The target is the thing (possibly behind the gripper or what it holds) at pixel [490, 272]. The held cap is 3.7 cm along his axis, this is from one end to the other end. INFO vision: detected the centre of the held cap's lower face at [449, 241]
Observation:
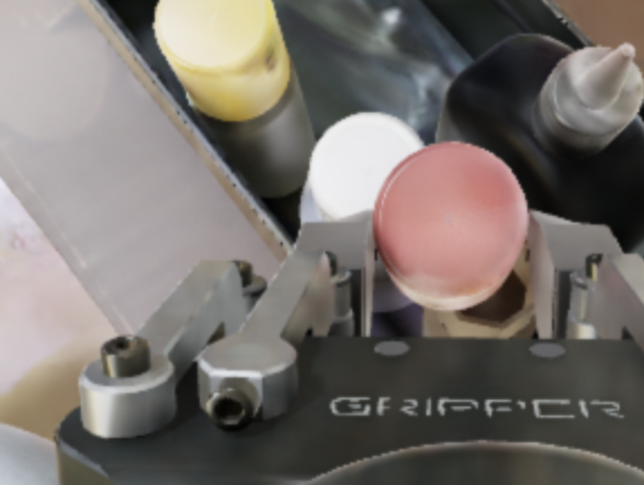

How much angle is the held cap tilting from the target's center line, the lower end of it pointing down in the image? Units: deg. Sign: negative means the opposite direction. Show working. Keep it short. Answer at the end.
Lower end at [449, 241]
30 mm back along its center line: [453, 221]
If it were straight, that would be at [453, 209]
The difference has a component of 12.6 px down in the image
At about 4.81 px/mm, that's 12.6 / 4.81 = 2.6 mm
Its rear end leans asin(2.6 / 30) = 5° that way, so its lower end points up in the image
=> -5
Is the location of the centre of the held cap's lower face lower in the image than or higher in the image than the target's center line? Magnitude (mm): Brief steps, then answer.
Lower end at [449, 241], target at [490, 272]
Gap along the axis ≈ 6.0 mm
Pushed straight on, it lands at [448, 247]
Its miss has a component of 25.1 px up in the image
Scale that way ≈ 4.22 px/mm
Offset = 25.1 / 4.22 = 5.9 mm
=> Higher, 5.9 mm
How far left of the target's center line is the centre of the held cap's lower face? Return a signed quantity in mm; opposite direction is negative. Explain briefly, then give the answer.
Lower end at [449, 241], target at [490, 272]
Gap along the axis ≈ 6.0 mm
Pushed straight on, it lands at [448, 247]
Its miss has a component of 41.9 px left
Scale that way ≈ 4.29 px/mm
Offset = 41.9 / 4.29 = 9.8 mm
=> 9.8
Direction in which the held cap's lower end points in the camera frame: [0.02, 0.23, 0.97]
